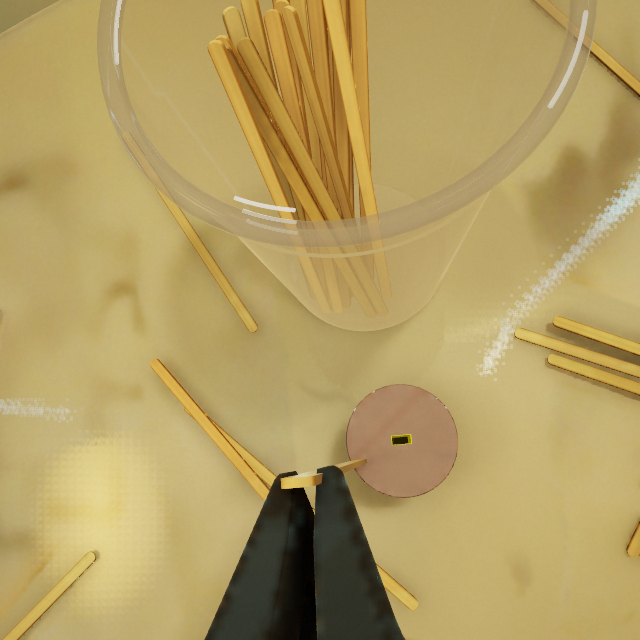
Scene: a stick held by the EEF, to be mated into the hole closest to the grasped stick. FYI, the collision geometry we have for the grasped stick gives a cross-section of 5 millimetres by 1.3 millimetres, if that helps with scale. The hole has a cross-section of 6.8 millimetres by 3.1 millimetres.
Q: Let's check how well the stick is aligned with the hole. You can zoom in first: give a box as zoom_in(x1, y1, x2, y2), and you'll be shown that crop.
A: zoom_in(270, 350, 450, 530)
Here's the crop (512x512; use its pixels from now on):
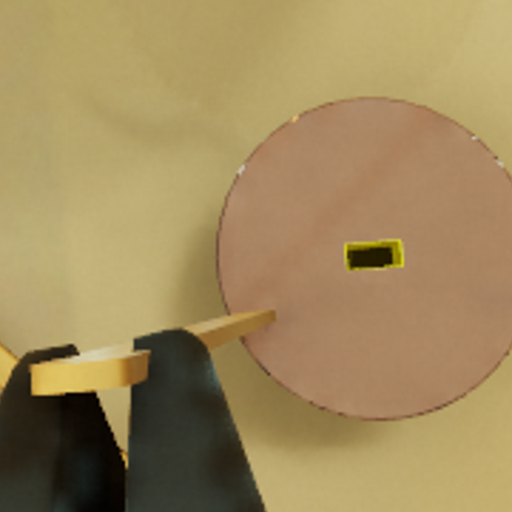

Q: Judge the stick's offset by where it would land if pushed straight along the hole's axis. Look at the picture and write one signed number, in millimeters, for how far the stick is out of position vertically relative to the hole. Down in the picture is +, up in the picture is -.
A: +8 mm

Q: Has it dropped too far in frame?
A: Yes

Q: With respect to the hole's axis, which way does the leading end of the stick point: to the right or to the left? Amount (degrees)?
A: 1 degree right

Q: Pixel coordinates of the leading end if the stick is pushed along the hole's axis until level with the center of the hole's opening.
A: (257, 316)

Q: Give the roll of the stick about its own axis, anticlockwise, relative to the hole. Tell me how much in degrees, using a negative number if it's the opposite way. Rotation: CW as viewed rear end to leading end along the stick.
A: 1

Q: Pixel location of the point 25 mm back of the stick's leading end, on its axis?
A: (242, 321)

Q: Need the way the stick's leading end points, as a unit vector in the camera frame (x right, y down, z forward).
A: [0.13, 0.22, 0.97]

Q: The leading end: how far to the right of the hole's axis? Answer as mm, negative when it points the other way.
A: -15

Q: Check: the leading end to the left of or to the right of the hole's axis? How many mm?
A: 15 mm left

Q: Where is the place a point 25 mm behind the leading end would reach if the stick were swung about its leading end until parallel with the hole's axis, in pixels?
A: (245, 321)

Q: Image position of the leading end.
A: (257, 316)

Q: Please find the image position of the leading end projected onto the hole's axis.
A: (374, 255)

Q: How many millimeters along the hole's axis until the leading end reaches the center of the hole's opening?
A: Can't tell exactly when looking along the axis: roughly 0 to 9 mm. A look from the side would settle it.

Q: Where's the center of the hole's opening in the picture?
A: (373, 255)

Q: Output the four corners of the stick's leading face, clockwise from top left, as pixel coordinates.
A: (238, 313), (274, 309), (275, 320), (239, 323)
